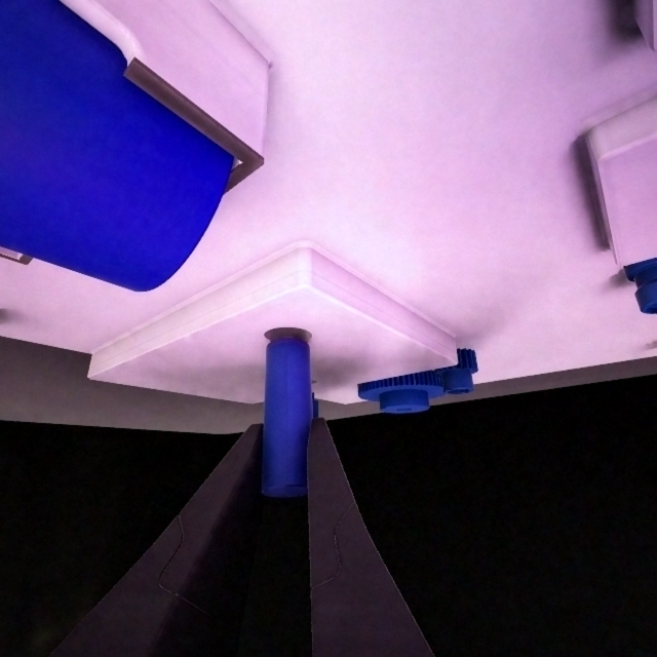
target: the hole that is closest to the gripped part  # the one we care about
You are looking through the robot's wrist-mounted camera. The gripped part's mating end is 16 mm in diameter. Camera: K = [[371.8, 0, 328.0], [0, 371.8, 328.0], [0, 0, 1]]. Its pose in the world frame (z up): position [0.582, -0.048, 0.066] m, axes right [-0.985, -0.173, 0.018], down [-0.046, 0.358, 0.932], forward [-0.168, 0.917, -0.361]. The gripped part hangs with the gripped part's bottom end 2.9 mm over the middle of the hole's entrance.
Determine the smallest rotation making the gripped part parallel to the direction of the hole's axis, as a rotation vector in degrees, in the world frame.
[-13, 0, 0]
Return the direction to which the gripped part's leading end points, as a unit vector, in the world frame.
[0.01, 0.23, -0.97]
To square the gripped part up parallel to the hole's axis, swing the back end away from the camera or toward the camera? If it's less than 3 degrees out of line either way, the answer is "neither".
away
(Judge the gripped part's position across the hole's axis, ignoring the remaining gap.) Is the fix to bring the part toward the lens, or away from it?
Toward the lens, 5 mm.
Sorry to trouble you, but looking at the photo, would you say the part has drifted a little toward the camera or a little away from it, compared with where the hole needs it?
away
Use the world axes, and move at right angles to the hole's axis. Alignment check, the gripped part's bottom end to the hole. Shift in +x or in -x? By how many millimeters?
0 mm
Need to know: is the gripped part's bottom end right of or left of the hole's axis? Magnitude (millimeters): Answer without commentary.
0 mm
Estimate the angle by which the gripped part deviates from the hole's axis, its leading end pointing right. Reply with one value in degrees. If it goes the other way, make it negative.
-1
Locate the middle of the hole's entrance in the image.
(288, 336)
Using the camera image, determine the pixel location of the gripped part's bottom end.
(288, 348)
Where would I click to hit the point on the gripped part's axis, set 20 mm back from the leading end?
(288, 398)
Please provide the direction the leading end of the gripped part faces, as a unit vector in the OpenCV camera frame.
[-0.07, -0.82, 0.56]
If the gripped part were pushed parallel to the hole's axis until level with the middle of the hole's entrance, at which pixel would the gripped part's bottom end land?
(288, 340)
